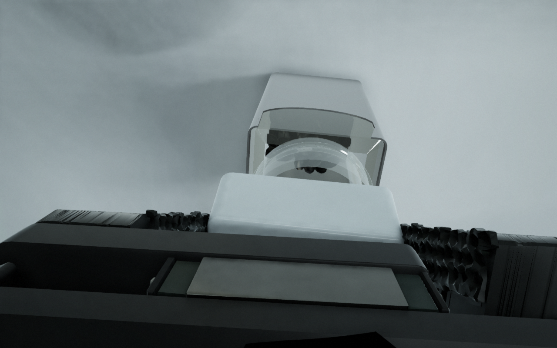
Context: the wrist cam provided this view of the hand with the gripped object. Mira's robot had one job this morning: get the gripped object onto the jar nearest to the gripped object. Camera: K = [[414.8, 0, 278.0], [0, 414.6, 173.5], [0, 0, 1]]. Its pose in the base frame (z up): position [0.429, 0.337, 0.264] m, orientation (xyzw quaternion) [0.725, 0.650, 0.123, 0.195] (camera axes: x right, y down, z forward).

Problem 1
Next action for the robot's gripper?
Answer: Swing the gripped object's rear end 9° towards the camera, pivoting on its leading end. Shift the gripped object 4.0 mm right and 3.1 mm towards the camera. Then push it straight on.
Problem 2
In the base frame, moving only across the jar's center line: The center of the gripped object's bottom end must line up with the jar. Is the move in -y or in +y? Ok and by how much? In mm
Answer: +y, 4.3 mm
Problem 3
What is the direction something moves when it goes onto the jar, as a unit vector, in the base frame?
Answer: [0.00, 0.00, -1.00]
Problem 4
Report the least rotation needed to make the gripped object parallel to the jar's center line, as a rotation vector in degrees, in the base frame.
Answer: [-1, -9, 0]
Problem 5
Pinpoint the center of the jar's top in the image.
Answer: (309,218)
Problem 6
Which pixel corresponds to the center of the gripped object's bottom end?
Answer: (298,241)
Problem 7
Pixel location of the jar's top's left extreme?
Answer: (245,215)
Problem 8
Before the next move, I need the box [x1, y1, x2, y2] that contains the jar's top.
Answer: [246, 160, 374, 268]
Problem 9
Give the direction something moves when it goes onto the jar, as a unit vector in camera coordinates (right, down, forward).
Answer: [0.08, -0.44, 0.89]
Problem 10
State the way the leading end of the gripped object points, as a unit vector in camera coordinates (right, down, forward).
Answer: [0.06, -0.58, 0.81]
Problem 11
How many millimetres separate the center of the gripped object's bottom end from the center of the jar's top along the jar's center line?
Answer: 12.1 mm
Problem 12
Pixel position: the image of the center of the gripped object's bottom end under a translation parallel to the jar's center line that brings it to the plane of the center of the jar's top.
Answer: (299,224)
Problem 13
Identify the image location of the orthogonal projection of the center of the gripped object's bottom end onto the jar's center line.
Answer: (309,235)
